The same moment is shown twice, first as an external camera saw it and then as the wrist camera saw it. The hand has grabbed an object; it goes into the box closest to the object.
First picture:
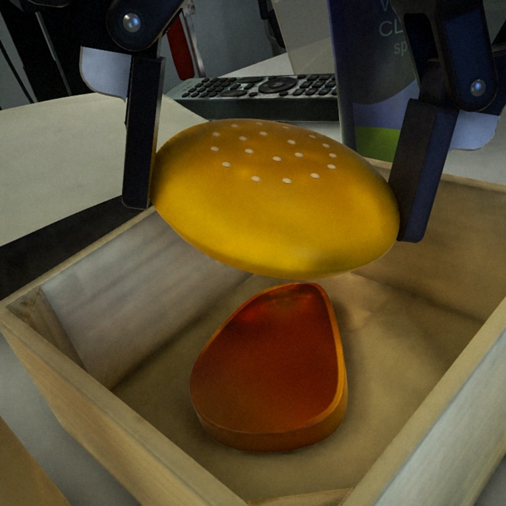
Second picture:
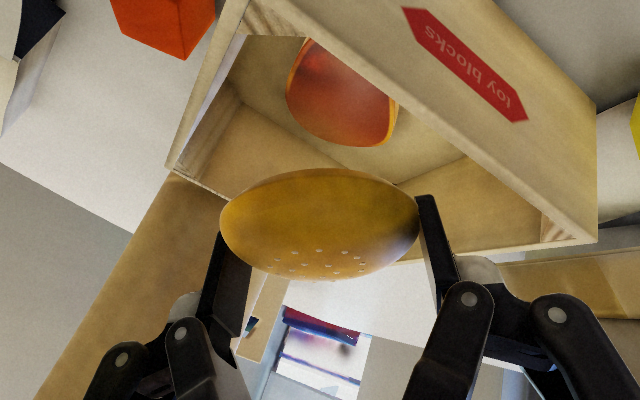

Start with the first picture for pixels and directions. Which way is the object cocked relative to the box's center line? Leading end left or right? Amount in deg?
left, 21 degrees
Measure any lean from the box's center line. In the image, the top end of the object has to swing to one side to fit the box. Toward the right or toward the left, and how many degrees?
Toward the left, 21°
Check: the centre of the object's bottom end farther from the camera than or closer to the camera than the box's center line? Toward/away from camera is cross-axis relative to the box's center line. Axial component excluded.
farther
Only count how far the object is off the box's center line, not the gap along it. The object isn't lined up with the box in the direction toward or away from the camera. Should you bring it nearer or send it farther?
Nearer
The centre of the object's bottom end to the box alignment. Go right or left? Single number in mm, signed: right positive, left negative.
-1
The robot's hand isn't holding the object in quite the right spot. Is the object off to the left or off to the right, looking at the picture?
It's off to the right.
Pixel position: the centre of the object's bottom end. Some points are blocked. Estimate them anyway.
(268, 208)
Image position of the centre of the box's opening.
(275, 259)
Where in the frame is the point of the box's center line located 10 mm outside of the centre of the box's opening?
(270, 231)
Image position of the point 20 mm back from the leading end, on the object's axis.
(282, 147)
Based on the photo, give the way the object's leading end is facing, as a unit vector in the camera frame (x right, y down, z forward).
[-0.17, 0.80, 0.57]
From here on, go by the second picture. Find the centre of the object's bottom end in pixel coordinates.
(320, 217)
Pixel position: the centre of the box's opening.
(332, 196)
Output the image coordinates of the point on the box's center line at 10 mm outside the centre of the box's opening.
(325, 217)
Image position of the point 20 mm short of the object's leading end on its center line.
(322, 266)
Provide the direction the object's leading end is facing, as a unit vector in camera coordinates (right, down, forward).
[-0.05, -0.85, 0.52]
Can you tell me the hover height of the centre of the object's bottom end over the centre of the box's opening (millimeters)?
14 mm
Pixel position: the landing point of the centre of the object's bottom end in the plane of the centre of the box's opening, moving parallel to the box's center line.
(330, 188)
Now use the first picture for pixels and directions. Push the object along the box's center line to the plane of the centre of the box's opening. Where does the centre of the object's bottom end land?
(276, 246)
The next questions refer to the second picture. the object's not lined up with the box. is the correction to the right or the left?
to the right
